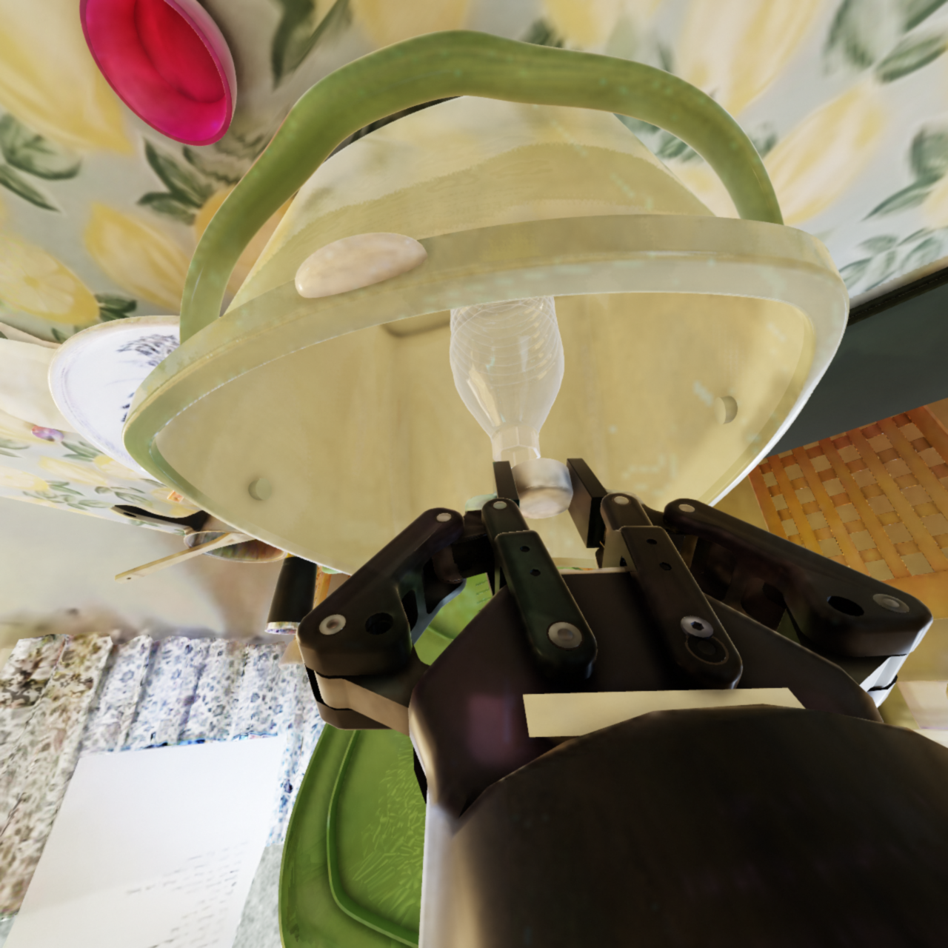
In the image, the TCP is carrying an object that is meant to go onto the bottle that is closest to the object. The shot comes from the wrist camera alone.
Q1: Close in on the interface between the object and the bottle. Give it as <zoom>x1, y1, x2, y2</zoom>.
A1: <zoom>450, 370, 610, 530</zoom>
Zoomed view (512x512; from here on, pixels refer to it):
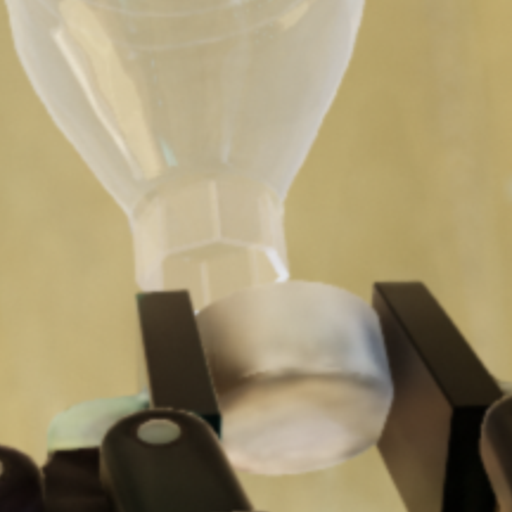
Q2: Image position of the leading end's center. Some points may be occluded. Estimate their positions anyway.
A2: (277, 339)
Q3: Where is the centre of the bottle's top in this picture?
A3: (212, 279)
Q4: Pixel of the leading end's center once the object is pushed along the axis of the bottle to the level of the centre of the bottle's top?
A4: (265, 238)
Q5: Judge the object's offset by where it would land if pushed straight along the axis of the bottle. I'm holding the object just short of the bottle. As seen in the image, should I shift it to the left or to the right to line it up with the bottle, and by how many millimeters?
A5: To the left, 8.4 mm
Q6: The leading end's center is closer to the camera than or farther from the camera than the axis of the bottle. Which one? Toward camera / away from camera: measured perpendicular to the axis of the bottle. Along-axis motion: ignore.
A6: closer
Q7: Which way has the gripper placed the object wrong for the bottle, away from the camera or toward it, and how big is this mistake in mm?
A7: Toward the camera, 9.5 mm.
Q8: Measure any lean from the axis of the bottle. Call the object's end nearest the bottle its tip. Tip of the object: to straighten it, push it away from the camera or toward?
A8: Toward
